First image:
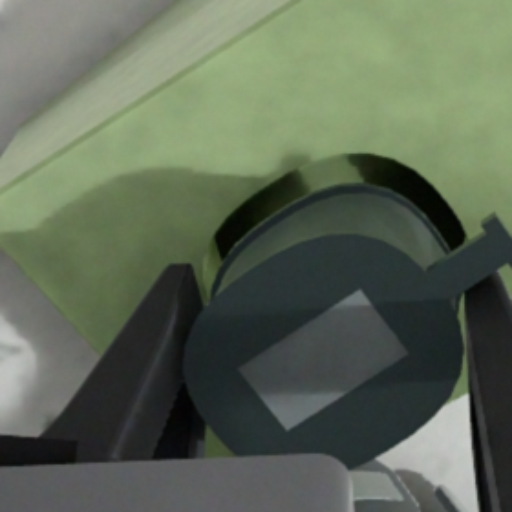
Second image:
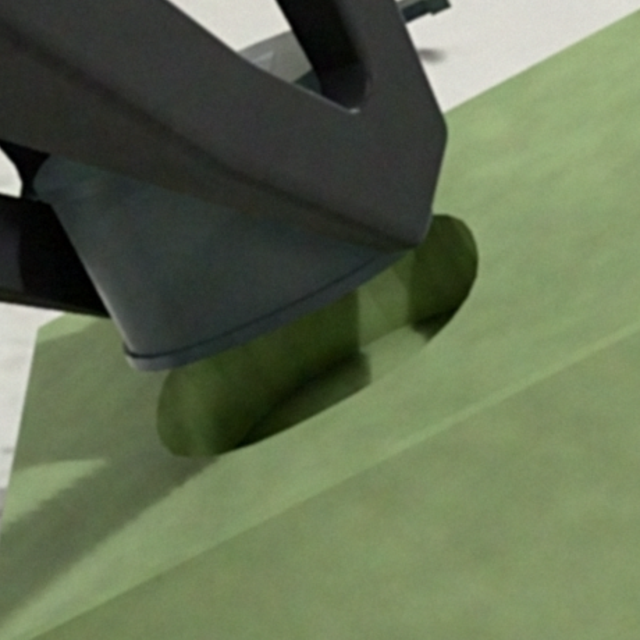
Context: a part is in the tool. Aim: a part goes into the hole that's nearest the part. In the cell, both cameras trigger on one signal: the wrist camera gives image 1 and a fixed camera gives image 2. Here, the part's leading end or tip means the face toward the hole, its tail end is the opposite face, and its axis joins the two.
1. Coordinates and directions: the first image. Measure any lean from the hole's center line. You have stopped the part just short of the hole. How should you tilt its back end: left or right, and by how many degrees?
Right, 3°

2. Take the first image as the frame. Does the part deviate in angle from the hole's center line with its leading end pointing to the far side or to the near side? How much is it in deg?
9° to the far side

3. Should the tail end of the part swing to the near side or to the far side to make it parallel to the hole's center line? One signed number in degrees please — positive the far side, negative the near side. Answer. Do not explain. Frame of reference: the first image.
9
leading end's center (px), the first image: x=335, y=295
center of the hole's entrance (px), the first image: x=337, y=270
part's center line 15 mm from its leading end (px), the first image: x=326, y=342
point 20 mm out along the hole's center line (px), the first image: x=330, y=351
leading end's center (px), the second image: x=281, y=281
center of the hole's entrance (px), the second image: x=315, y=330
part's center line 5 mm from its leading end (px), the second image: x=259, y=237
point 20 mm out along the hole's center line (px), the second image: x=211, y=174
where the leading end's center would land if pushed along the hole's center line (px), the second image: x=315, y=331
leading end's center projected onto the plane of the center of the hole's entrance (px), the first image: x=338, y=271
